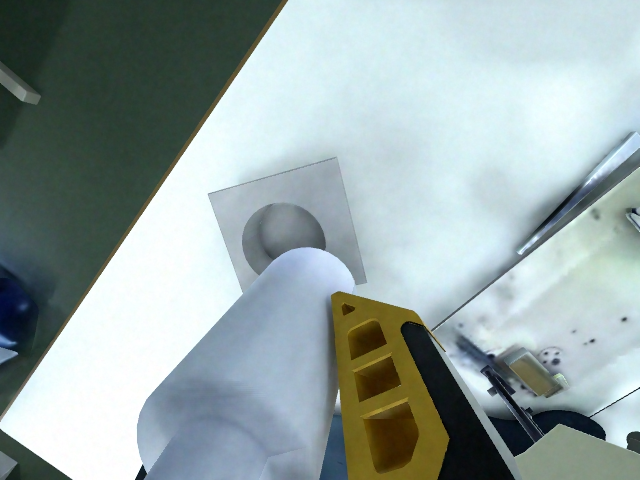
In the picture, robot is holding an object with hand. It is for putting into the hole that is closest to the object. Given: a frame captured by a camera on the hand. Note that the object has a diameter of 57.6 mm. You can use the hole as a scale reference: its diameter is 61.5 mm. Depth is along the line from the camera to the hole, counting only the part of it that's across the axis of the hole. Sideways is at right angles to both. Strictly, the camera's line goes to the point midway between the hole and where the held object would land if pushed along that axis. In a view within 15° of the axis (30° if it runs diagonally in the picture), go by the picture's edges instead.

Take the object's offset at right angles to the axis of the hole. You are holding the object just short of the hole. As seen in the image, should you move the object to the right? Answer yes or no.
No

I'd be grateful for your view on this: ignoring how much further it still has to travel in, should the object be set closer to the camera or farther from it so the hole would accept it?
closer

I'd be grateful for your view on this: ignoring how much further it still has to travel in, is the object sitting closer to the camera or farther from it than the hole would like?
farther

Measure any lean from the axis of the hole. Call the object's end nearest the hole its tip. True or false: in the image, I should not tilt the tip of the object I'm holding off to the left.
False

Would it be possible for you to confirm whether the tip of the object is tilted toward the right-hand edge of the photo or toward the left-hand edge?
It is tilted toward the right-hand edge.

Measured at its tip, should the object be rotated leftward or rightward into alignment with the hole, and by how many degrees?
Leftward, 5°
